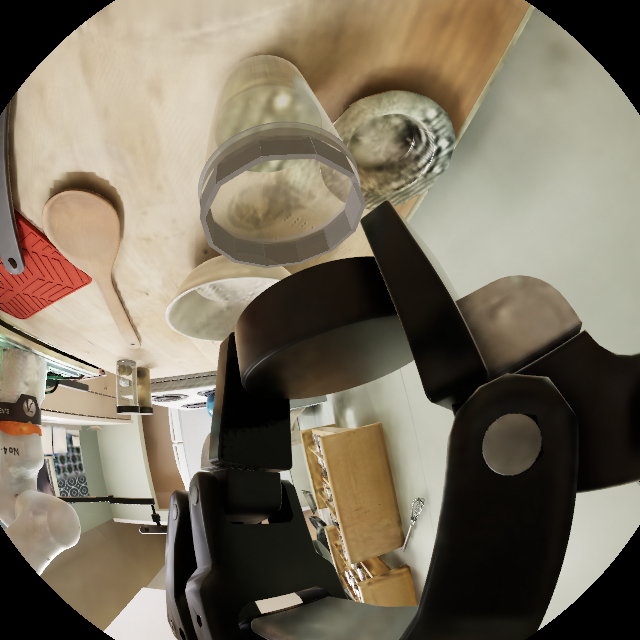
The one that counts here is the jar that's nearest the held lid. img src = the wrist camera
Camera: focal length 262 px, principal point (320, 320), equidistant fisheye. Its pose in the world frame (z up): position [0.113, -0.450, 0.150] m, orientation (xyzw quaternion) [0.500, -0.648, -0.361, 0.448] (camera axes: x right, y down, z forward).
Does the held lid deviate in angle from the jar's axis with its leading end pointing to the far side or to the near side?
far side
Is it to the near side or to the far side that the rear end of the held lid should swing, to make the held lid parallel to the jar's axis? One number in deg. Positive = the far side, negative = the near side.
8
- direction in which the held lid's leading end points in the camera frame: [-0.25, -0.85, 0.46]
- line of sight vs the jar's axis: 48°
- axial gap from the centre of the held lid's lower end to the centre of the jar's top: 26.3 mm
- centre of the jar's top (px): (285, 222)
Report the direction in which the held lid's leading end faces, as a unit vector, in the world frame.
[-0.14, 0.05, -0.99]
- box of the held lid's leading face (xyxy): [235, 255, 423, 362]
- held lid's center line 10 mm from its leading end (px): (345, 359)
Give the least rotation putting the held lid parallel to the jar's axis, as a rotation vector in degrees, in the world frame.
[-3, -8, 0]
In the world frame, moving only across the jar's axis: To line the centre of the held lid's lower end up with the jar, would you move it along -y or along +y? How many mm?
+y, 6.0 mm
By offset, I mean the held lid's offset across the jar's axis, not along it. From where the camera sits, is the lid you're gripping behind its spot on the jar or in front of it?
Behind
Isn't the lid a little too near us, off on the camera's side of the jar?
No
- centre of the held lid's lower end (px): (333, 323)
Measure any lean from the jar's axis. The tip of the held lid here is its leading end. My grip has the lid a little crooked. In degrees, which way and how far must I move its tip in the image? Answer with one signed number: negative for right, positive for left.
-3°
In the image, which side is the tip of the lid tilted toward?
Left
